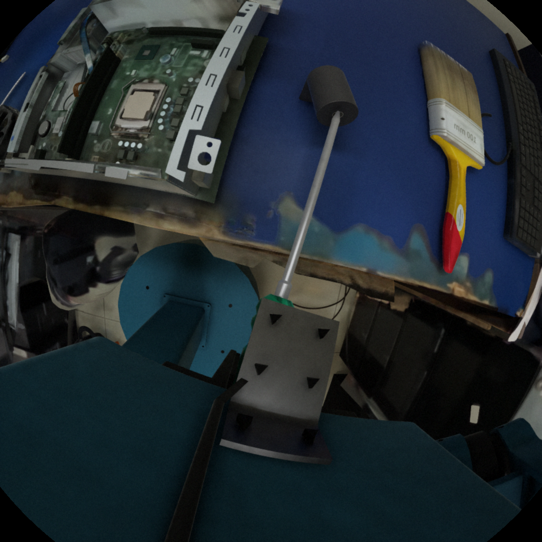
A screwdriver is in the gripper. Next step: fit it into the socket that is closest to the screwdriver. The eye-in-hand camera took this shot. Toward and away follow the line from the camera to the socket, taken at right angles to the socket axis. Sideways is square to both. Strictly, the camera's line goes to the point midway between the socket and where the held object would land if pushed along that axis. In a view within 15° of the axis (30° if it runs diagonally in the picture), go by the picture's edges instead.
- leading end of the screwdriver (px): (338, 111)
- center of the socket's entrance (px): (337, 114)
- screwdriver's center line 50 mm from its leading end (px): (324, 157)
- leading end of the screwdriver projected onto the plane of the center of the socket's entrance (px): (337, 109)
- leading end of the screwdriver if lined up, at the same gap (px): (338, 117)
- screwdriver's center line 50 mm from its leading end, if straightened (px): (352, 162)
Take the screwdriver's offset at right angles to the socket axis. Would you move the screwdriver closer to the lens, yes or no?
No
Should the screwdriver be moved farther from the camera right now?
Yes
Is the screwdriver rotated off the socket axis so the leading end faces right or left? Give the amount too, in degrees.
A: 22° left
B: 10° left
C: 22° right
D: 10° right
C
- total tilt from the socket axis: 24°
